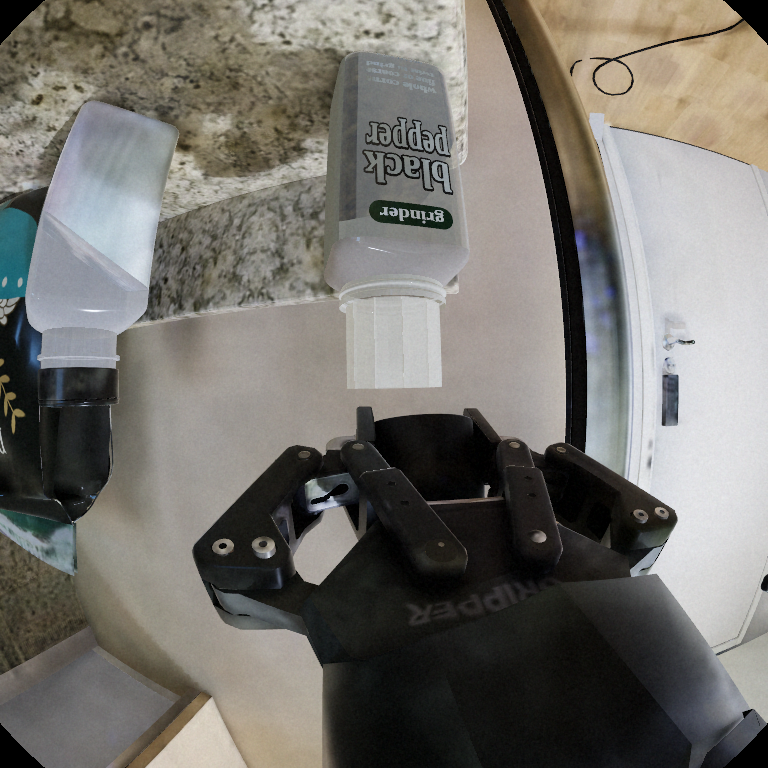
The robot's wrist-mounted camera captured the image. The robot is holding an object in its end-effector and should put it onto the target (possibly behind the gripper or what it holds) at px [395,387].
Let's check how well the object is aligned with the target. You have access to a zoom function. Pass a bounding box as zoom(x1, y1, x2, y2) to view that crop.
zoom(300, 280, 540, 520)
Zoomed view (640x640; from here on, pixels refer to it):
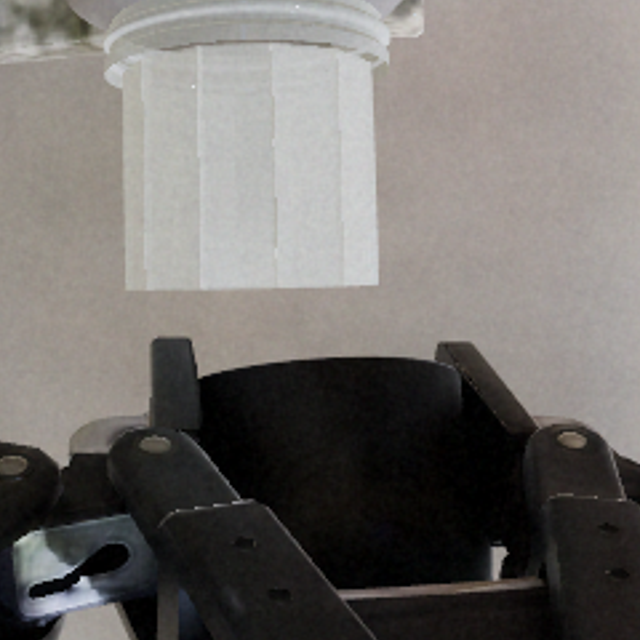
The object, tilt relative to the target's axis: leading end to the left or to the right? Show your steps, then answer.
Leading end at (320, 382)
30 mm back along its center line: (330, 559)
If it were straight, that would be at (321, 552)
The difference has a component of 7.3 px to the right
At about 5.89 px/mm, that's 7.3 / 5.89 = 1.2 mm
Its tail end leans asin(1.2 / 30) = 2° that way, so its leading end points to the left
Final answer: Left
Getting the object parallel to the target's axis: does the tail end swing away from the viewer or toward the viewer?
Away
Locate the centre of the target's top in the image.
(254, 287)
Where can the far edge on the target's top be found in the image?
(257, 286)
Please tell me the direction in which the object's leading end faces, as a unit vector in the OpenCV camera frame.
[-0.04, -0.96, 0.27]
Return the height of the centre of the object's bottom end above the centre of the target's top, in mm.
16.4 mm
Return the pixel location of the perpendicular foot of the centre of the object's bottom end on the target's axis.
(255, 387)
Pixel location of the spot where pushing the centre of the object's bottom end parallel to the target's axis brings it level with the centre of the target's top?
(319, 286)
